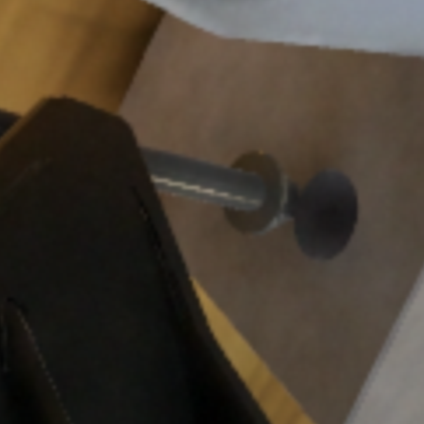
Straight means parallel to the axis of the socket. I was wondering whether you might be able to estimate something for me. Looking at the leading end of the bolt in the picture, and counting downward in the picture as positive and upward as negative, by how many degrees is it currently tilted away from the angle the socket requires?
-3°

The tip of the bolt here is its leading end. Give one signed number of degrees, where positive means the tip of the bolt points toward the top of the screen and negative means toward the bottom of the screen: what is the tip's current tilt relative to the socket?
3

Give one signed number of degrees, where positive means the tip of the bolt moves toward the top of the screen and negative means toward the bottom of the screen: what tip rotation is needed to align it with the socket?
-3

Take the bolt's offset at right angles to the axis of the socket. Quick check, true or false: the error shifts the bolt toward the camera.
False

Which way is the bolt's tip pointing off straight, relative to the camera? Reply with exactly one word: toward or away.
away
